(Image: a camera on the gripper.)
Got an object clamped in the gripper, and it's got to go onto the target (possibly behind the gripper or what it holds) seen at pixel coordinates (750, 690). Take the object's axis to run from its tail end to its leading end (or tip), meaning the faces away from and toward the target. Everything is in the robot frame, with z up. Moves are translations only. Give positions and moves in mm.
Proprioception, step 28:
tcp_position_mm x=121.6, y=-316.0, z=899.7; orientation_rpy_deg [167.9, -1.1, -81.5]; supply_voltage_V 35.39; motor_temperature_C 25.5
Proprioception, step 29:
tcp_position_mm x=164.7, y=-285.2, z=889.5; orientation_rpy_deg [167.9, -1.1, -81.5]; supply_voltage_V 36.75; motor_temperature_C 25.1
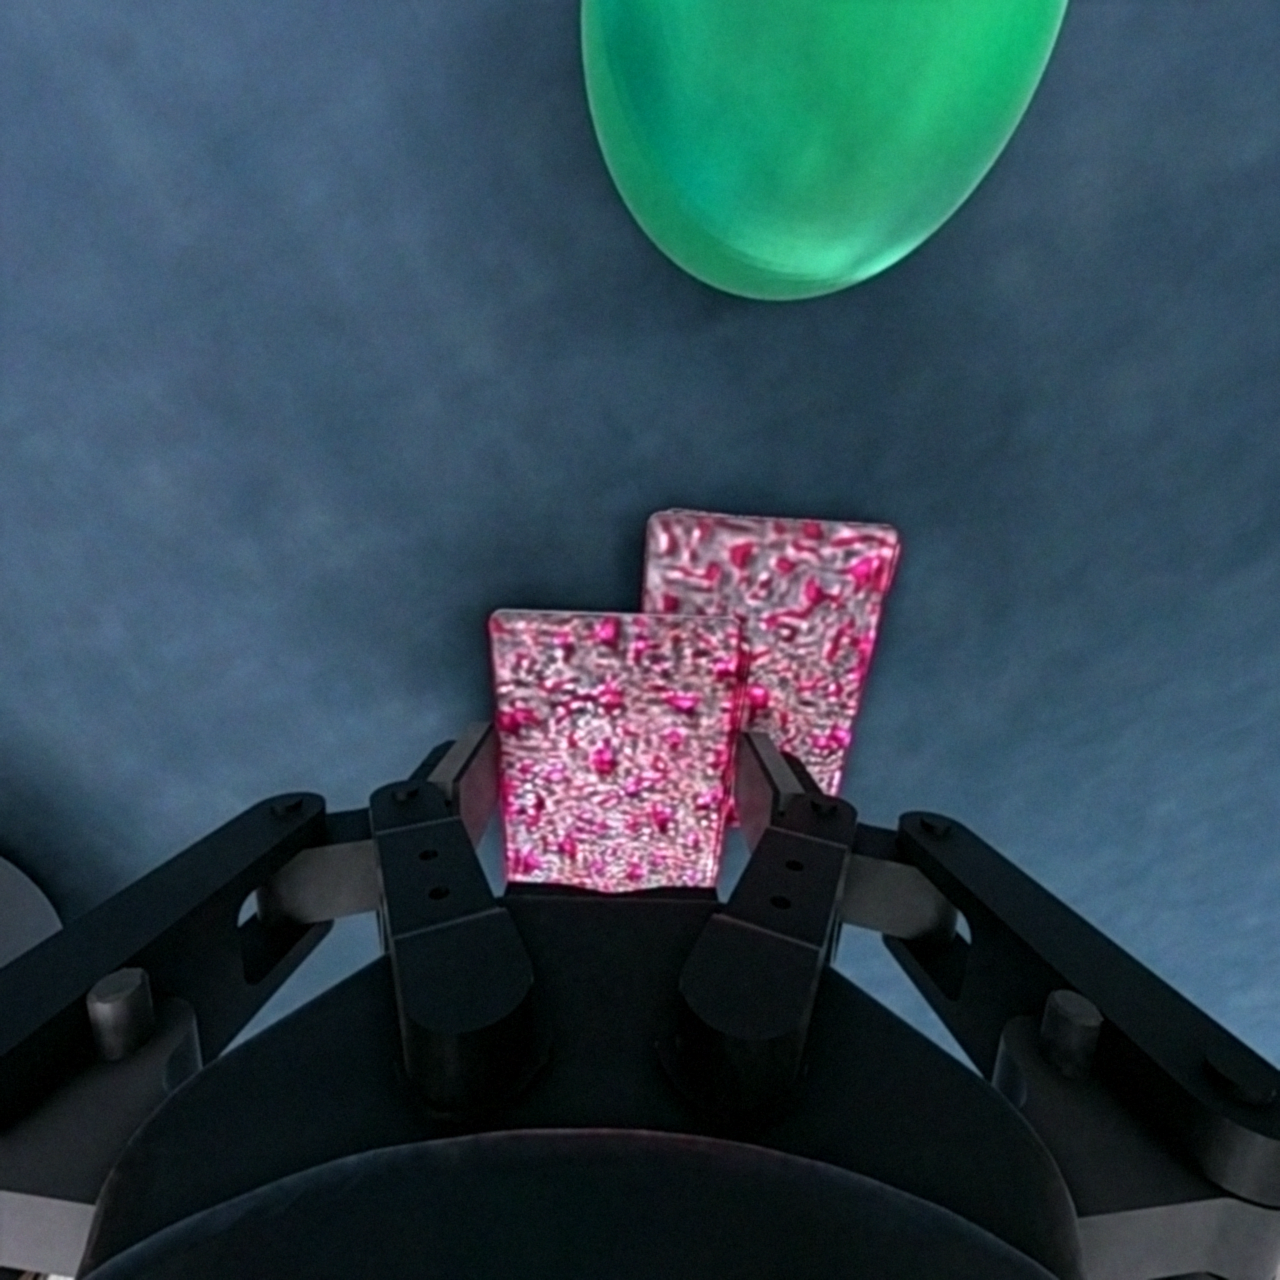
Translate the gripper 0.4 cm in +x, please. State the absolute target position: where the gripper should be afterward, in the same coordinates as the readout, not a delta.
x=168.7, y=-285.2, z=889.5

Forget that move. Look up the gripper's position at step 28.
x=121.6, y=-316.0, z=899.7
